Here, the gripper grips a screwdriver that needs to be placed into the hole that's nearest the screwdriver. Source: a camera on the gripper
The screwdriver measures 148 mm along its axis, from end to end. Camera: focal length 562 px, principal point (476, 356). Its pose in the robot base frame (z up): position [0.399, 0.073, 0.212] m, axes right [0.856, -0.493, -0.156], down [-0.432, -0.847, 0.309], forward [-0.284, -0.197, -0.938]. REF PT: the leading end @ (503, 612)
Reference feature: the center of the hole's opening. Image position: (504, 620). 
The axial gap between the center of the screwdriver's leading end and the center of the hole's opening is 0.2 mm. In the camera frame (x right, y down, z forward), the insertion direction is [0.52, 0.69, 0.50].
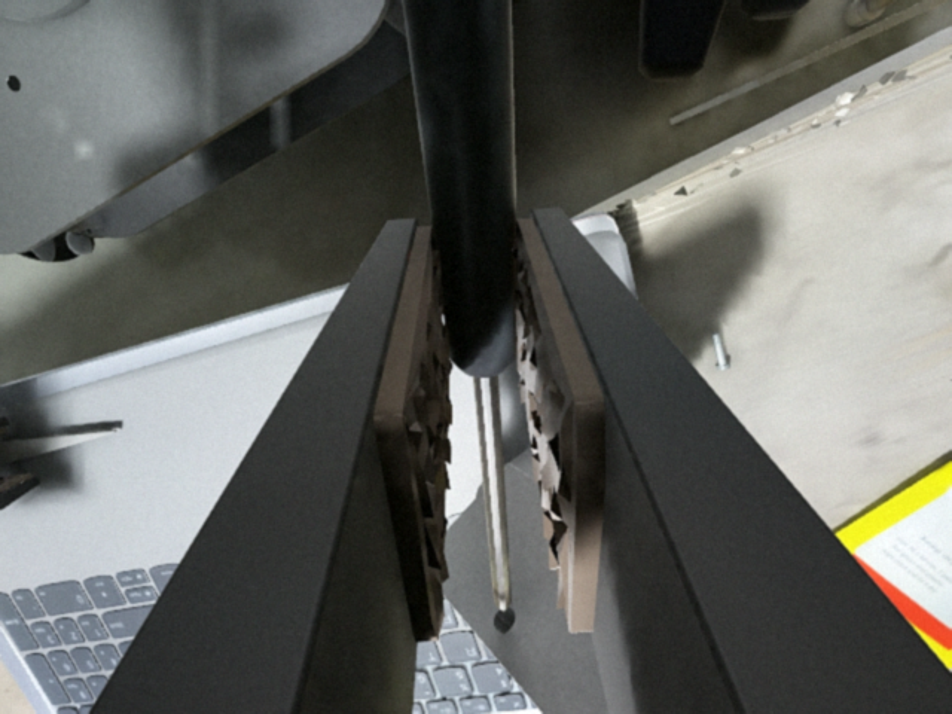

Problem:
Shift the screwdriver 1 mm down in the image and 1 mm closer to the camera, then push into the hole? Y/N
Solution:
No. Swing the screwdriver's tail end 20 deg down in the image and 18 deg farther from the camera, pivoting on its leading end. Then make that move, and slide it straight in.

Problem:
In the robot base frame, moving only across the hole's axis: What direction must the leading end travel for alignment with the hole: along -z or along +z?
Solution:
+z

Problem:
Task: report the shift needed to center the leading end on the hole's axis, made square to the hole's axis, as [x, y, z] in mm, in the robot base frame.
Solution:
[-0.1, -0.6, 1.8]

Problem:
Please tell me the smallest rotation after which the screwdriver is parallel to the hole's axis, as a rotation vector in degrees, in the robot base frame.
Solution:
[-1, -9, 25]
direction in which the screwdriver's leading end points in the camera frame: [0.07, 0.81, 0.59]
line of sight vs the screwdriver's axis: 30 deg
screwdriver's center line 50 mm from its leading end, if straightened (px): (374, 490)
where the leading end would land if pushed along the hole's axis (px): (504, 612)
